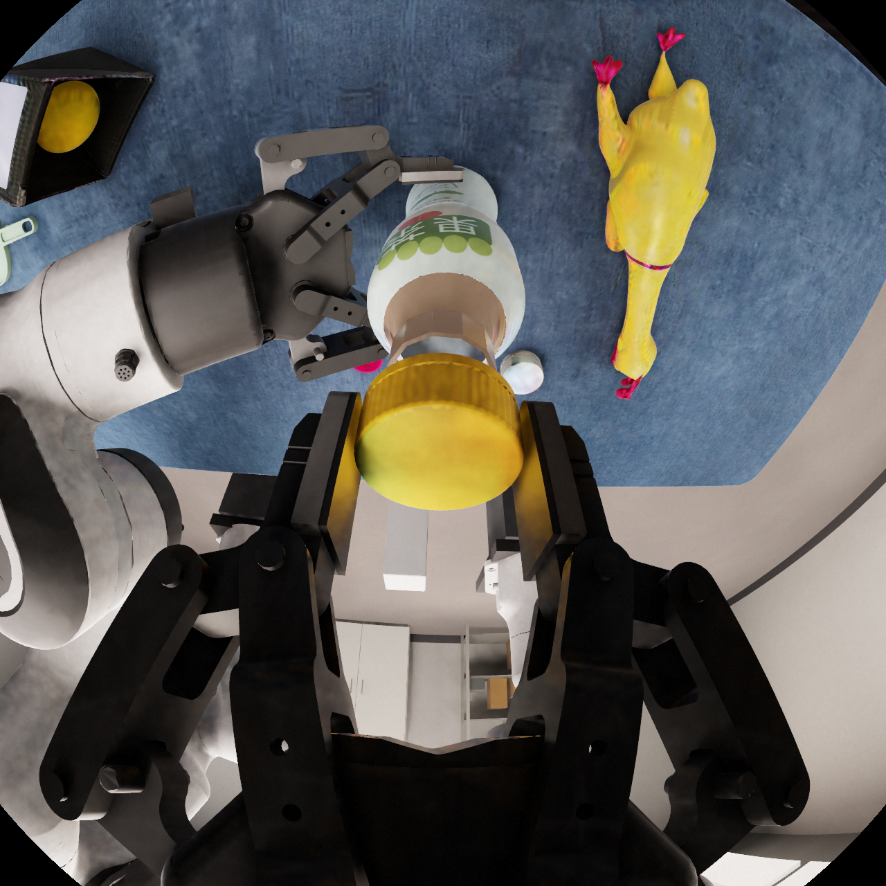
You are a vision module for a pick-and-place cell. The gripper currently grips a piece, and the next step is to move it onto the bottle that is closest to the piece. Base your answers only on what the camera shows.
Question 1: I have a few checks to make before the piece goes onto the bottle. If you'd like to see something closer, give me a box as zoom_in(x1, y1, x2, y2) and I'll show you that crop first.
zoom_in(300, 260, 550, 510)
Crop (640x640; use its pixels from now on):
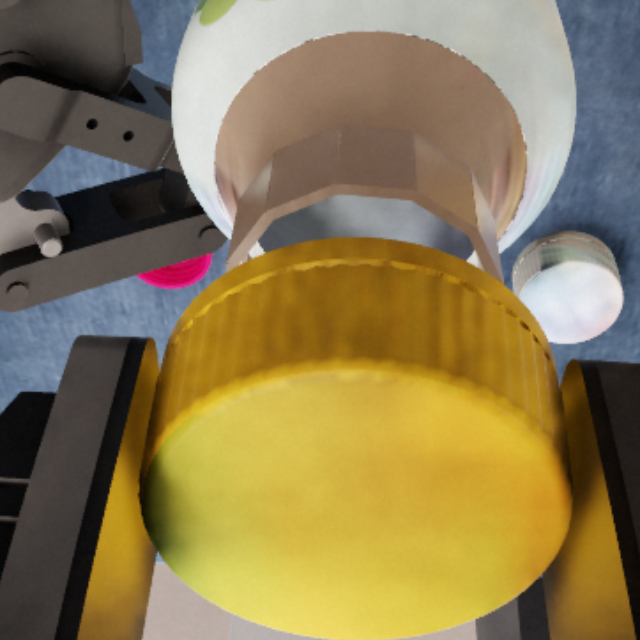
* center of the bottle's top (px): (363, 302)
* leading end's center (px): (358, 396)
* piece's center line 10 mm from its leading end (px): (356, 472)
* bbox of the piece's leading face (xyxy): [161, 233, 556, 520]
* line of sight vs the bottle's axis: 39 degrees
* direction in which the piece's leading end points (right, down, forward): [0.01, -0.75, 0.66]
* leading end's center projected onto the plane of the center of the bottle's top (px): (362, 259)

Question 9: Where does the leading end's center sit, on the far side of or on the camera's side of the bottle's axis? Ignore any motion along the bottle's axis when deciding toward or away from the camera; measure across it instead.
camera's side

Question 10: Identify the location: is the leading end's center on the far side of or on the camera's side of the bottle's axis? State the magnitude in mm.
camera's side, 6.4 mm
